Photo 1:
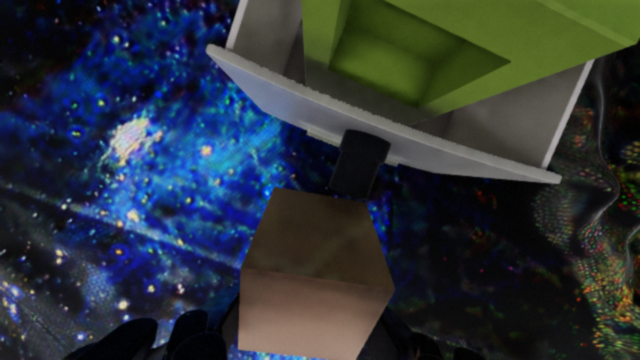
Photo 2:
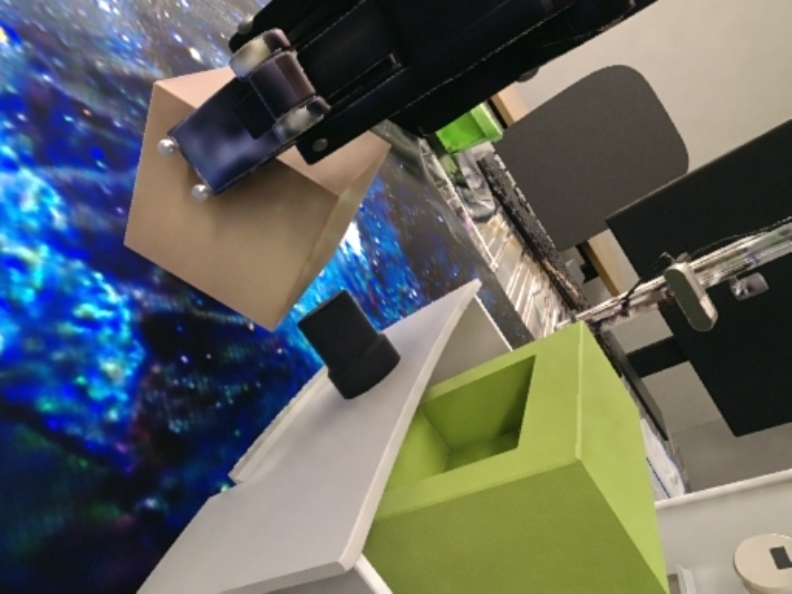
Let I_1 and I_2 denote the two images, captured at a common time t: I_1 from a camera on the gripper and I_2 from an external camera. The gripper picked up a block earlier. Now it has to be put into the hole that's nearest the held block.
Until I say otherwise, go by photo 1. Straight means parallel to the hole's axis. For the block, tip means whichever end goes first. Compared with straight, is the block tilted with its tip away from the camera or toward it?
It's tilted with its tip toward the camera.
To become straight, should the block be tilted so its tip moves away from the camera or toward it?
It should be tilted so its tip moves away from the camera.
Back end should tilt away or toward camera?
toward
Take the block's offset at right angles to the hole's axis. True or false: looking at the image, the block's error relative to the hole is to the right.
False
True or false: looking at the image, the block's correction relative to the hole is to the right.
True
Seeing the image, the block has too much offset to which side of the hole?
The left
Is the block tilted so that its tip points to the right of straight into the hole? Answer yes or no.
no
